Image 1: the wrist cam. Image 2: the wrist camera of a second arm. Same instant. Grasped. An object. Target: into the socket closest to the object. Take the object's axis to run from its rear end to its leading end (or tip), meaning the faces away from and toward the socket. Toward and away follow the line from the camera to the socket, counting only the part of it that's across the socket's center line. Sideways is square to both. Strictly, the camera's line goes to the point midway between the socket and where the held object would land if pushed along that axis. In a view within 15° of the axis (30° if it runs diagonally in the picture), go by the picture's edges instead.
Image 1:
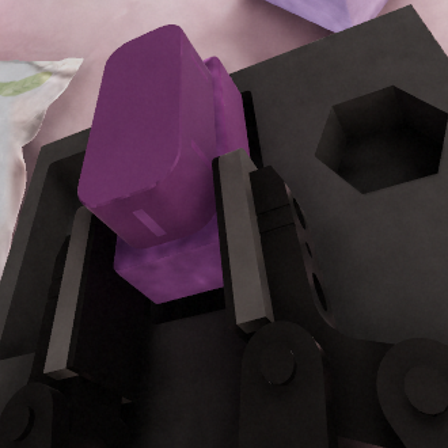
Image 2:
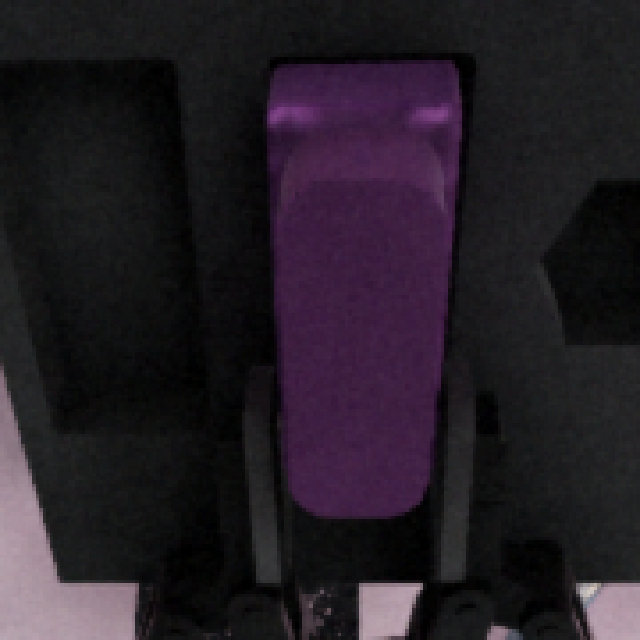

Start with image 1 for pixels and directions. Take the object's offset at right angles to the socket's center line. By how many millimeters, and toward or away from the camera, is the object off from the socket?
1.6 mm away from the camera.
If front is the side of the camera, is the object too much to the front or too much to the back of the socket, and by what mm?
Too much to the back, 1.6 mm.
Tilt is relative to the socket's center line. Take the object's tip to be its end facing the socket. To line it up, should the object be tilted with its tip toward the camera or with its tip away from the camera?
Tilt it 2° with its tip away from the camera.
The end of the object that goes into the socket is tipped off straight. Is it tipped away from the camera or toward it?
toward
